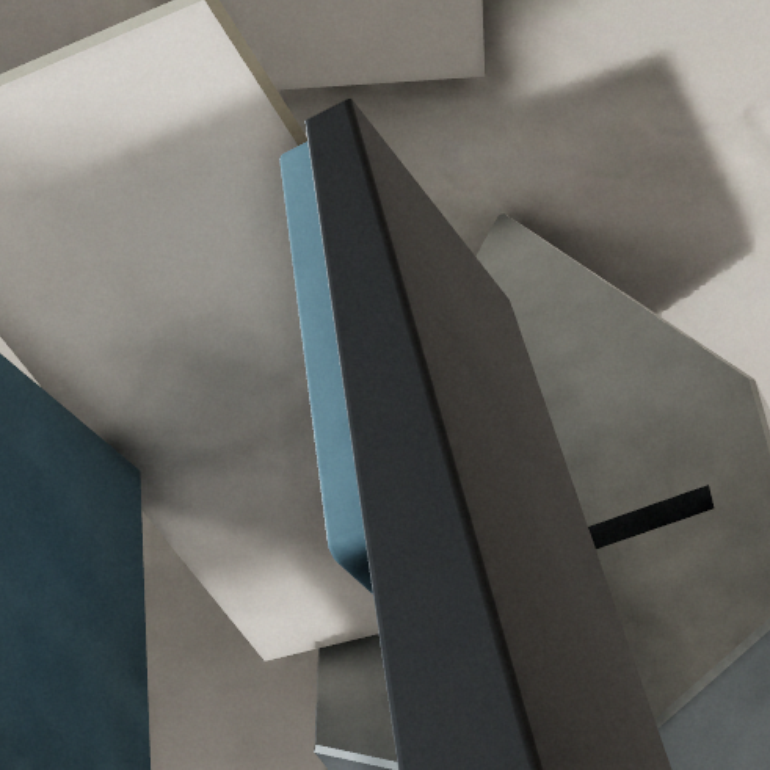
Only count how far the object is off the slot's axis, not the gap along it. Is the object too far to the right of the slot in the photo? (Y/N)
N
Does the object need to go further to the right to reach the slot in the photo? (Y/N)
Y
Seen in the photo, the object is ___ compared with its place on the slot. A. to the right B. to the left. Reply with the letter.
B
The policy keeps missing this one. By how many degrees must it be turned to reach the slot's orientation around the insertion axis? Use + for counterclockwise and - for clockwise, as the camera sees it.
7°
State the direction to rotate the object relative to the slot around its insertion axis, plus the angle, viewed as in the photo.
counterclockwise, 7°
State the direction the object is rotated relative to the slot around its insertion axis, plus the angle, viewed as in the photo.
clockwise, 7°
